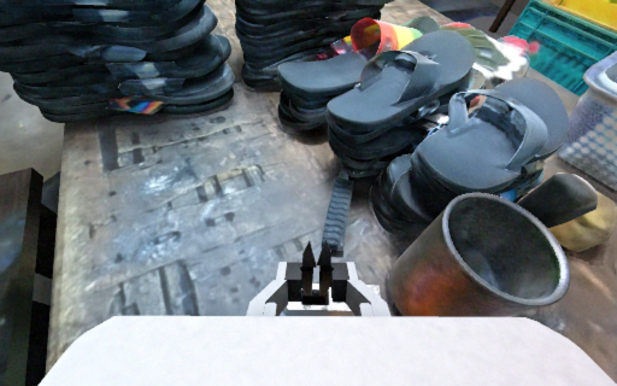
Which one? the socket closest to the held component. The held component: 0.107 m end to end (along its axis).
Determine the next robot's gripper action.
Swing the held component's back end 5° right, pivoting on its bottom. Move the held component 2.3 mm toward the bottom of the picture. Then push it straight in.
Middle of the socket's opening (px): (315, 297)
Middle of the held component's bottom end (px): (315, 293)
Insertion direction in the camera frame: [-0.07, 0.58, 0.81]
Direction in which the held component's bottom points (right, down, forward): [0.01, 0.58, 0.82]
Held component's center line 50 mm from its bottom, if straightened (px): (322, 274)
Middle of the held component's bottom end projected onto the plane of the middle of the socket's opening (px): (315, 294)
